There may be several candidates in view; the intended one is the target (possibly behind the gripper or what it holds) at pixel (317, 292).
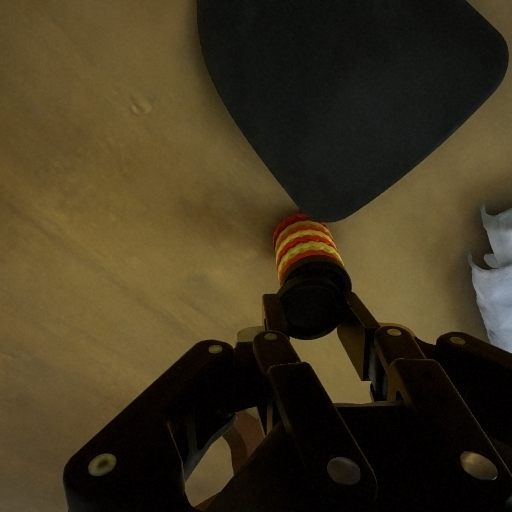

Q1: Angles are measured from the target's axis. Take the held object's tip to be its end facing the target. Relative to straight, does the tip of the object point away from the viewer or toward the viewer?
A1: away
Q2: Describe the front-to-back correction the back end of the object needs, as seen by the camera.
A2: Leaning away from the camera
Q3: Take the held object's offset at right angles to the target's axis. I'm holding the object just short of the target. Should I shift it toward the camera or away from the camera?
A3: I should shift it toward the camera.
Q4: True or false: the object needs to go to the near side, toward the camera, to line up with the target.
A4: True
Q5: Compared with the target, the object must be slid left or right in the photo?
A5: Right
